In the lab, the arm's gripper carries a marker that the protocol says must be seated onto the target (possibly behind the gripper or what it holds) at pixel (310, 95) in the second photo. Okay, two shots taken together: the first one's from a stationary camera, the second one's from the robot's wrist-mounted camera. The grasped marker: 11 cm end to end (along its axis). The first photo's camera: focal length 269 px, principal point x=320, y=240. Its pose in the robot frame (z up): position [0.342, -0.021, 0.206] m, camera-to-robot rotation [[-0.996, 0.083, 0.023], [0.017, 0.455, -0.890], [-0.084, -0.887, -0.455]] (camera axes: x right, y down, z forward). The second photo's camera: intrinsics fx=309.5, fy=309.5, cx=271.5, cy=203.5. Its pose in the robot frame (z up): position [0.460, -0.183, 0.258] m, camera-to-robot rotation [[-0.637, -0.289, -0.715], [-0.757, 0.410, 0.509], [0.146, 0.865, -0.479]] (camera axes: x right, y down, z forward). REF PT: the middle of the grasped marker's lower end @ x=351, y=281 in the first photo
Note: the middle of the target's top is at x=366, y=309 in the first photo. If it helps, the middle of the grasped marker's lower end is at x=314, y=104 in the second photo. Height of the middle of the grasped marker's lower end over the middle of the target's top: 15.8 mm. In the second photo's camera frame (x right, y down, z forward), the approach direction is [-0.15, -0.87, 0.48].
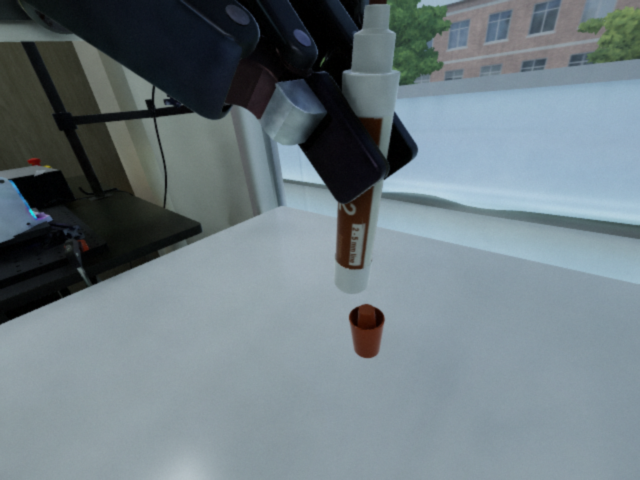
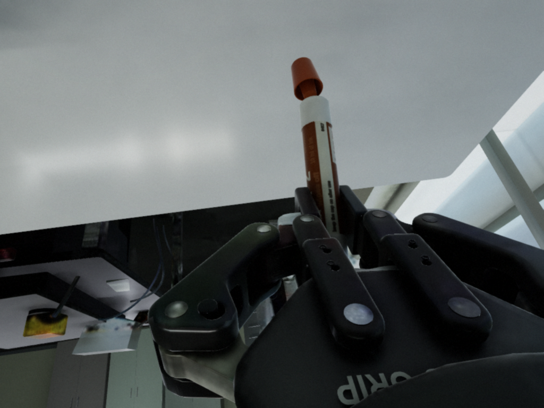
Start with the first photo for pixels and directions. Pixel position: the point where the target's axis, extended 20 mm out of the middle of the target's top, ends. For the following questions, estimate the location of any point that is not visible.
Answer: x=366, y=277
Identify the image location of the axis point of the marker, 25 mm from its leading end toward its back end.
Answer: x=354, y=243
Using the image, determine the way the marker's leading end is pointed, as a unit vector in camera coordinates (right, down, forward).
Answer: [0.01, 0.79, 0.61]
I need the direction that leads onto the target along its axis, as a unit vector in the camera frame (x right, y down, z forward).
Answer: [0.08, 0.89, 0.45]
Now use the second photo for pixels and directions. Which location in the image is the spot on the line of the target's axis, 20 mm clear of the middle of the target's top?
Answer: x=317, y=118
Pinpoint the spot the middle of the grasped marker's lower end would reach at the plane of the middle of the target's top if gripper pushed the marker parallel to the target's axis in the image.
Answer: x=308, y=86
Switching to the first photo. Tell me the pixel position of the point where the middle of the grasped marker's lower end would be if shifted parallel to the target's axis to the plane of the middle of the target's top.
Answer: x=352, y=305
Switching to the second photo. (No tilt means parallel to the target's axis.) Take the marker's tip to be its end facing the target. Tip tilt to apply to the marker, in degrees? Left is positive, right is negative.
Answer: +8°
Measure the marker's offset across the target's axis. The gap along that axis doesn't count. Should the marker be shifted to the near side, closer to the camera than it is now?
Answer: No
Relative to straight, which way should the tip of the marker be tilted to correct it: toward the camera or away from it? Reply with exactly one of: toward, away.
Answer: away
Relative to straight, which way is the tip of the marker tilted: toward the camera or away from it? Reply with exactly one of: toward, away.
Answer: toward
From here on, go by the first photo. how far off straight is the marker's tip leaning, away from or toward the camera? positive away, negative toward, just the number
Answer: +10°
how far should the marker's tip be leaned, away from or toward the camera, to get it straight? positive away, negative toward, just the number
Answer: -10°
